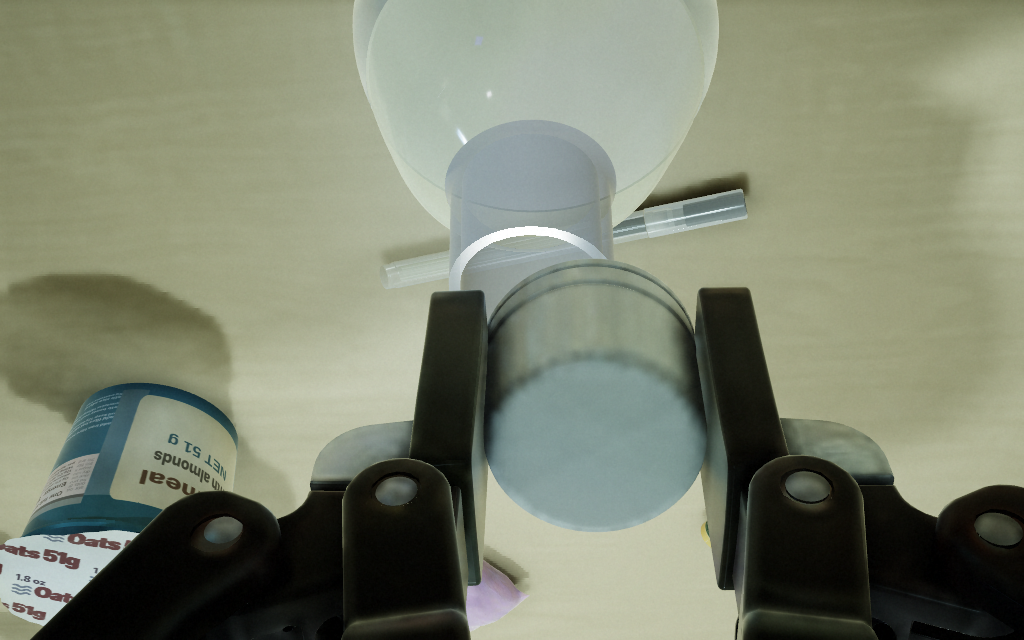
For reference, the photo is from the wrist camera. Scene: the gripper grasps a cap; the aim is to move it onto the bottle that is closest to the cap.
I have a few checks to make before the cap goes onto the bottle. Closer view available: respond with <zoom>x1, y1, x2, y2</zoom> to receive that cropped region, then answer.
<zoom>390, 140, 820, 570</zoom>
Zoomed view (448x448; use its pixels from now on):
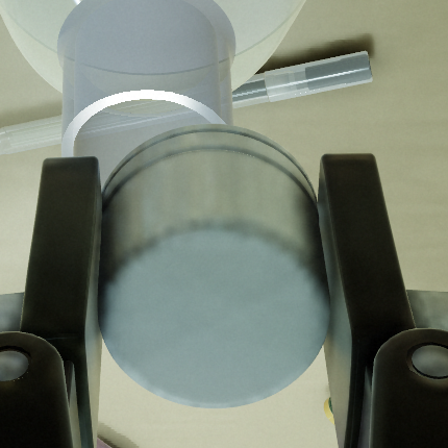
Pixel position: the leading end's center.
(205, 220)
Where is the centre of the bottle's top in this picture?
(149, 155)
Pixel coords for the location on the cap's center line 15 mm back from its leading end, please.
(208, 278)
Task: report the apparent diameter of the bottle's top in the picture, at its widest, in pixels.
175 px
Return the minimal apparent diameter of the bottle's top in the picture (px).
122 px
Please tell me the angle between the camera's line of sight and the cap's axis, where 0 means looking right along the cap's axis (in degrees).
31°
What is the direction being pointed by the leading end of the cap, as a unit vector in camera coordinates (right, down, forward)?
[0.04, -0.49, 0.87]
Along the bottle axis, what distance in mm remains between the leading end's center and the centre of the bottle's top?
6.9 mm
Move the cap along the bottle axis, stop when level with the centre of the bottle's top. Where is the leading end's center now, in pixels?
(204, 184)
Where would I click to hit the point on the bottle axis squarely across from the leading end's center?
(148, 190)
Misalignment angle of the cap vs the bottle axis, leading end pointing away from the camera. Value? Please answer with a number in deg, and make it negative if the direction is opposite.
+18
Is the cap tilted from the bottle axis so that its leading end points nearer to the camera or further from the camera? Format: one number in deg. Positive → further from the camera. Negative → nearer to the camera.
+18
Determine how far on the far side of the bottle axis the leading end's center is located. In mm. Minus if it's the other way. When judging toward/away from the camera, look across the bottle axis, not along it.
+6.3
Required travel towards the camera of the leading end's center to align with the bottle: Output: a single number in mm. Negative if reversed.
+6.3
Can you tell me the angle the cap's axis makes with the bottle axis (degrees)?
18°
